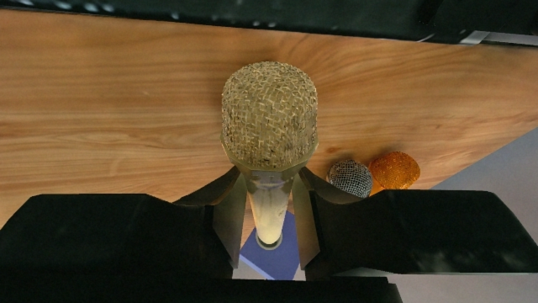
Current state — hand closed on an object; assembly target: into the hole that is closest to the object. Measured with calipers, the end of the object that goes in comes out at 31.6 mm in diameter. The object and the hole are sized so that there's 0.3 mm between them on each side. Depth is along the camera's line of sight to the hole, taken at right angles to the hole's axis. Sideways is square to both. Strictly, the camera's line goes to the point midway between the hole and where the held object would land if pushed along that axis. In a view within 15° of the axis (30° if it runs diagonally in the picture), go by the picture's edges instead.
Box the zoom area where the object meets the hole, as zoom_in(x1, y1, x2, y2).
zoom_in(230, 180, 330, 280)
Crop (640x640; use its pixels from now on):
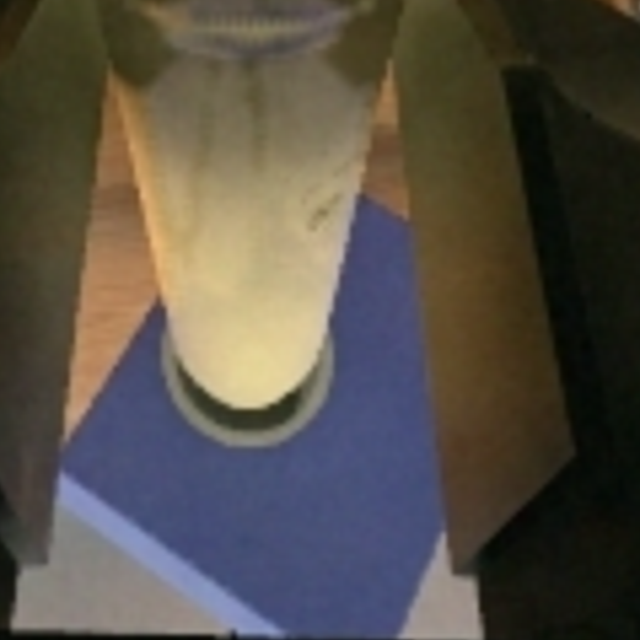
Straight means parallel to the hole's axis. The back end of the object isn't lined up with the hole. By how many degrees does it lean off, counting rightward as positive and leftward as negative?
-6°
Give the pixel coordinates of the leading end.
(248, 347)
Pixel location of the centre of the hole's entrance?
(248, 351)
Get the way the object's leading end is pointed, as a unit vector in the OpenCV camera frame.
[0.00, 0.62, 0.79]
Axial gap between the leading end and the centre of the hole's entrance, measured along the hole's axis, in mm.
Can't tell exactly from nearly end-on: about 0 to 17 mm. A side view would settle it.
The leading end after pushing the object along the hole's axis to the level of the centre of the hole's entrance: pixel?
(247, 349)
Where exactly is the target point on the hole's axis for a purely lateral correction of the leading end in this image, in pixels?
(249, 349)
